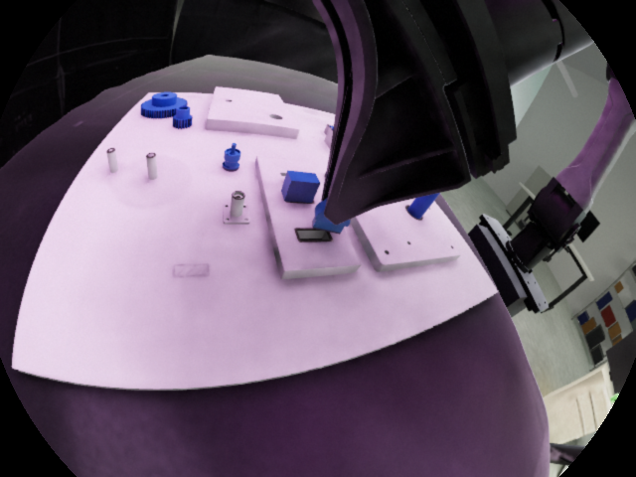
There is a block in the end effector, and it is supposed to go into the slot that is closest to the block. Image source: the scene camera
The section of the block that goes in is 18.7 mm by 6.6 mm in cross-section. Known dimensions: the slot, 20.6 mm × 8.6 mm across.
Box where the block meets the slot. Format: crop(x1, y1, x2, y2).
crop(270, 200, 370, 300)
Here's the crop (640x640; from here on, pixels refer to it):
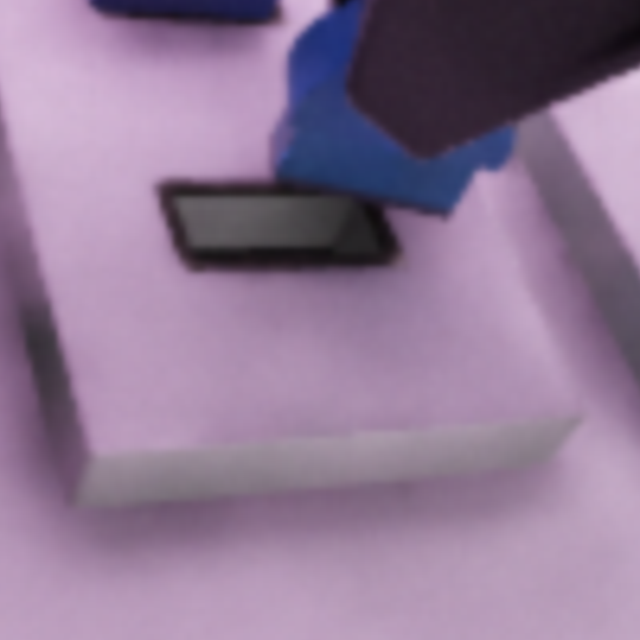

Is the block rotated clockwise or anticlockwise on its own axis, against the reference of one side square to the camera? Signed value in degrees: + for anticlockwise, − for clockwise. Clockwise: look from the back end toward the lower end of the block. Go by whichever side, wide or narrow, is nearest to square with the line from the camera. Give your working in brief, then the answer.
Across its lower end, its midline runs from (270, 159) to (445, 196)
Square to the camera, that would run from (276, 134) to (443, 221)
So it's rolled about 23° anticlockwise
Answer: 23

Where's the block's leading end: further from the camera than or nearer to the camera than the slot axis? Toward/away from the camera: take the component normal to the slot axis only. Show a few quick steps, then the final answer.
Lower end at (359, 178), slot at (281, 223)
Gap along the axis ≈ 3.0 mm
Pushed straight in, it lands at (349, 198)
Its miss has a component of 52.9 px further from the camera
Scale that way ≈ 6.69 px/mm
Offset = 52.9 / 6.69 = 7.9 mm
Answer: further

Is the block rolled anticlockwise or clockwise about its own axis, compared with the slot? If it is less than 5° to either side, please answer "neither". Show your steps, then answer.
Across its lower end, its midline runs from (270, 159) to (445, 196)
Matched to the slot, that would run from (274, 177) to (440, 178)
So it's rolled about 15° clockwise
Answer: clockwise
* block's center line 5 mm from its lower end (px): (378, 143)
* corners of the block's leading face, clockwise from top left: (269, 136), (442, 173), (449, 219), (271, 182)
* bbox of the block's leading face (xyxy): [269, 136, 449, 219]
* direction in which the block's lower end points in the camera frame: [-0.33, 0.64, 0.69]
